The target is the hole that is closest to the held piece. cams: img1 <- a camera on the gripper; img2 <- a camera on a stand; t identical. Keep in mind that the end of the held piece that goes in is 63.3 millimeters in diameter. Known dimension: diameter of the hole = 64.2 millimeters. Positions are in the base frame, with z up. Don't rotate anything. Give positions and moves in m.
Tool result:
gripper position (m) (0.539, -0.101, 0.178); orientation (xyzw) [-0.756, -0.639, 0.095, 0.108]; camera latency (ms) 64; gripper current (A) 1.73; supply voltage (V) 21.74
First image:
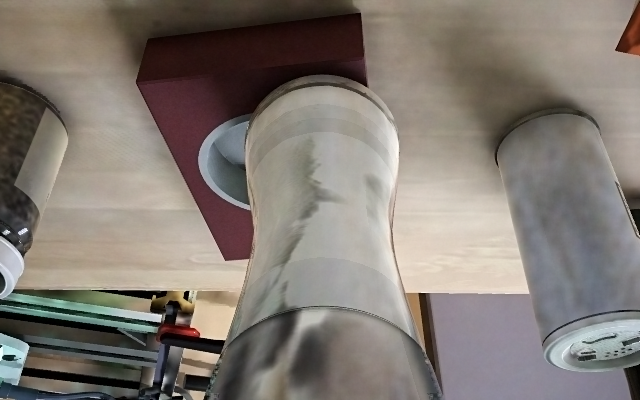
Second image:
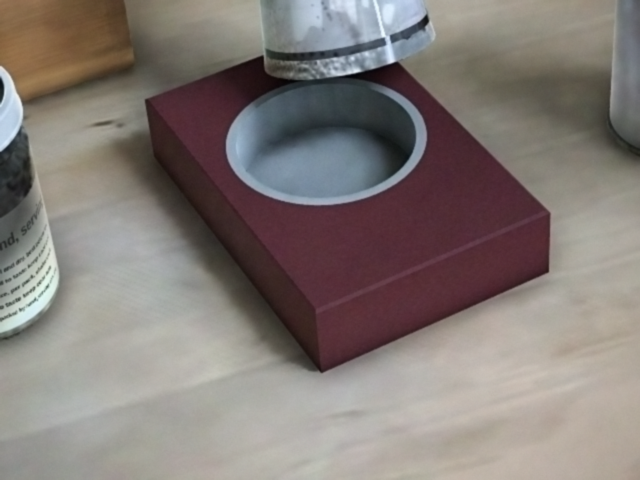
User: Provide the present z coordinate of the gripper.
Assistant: 0.178
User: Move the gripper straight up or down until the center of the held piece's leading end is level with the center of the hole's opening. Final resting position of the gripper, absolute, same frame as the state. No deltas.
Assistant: (0.539, -0.101, 0.165)
